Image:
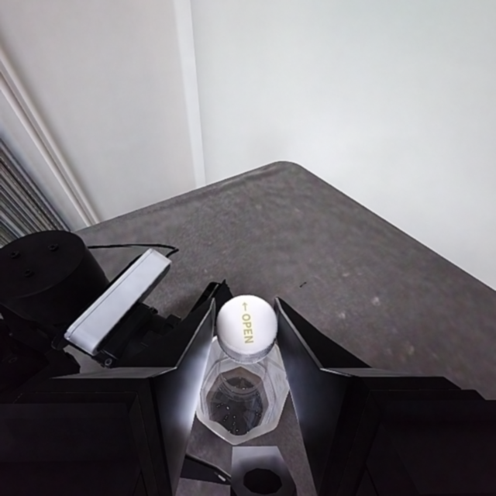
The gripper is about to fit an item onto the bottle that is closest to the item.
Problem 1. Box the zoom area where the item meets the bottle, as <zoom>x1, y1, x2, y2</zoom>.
<zoom>200, 250, 360, 410</zoom>
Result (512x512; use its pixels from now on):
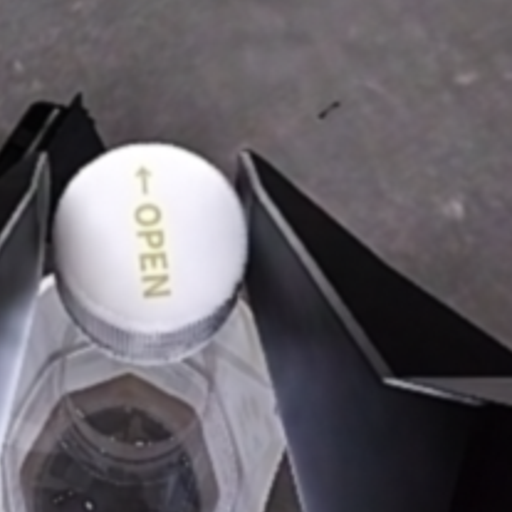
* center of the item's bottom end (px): (148,267)
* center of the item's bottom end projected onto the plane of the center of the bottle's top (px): (147,272)
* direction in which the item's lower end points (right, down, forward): [-0.04, 0.66, 0.75]
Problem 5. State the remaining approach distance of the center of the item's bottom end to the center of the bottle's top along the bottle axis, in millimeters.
Unclear when looking along the axis: roughly 0 to 5 mm. A look from the side would settle it.
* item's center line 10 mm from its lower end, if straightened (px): (150,243)
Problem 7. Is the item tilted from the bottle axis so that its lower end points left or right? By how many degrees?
0°
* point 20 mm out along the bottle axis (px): (144,312)
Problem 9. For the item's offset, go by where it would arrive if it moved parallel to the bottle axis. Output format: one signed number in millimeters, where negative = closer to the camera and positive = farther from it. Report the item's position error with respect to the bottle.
12.5
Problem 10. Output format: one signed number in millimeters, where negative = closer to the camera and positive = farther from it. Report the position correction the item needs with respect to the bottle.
-12.5
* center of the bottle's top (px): (139,353)
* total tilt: 1°
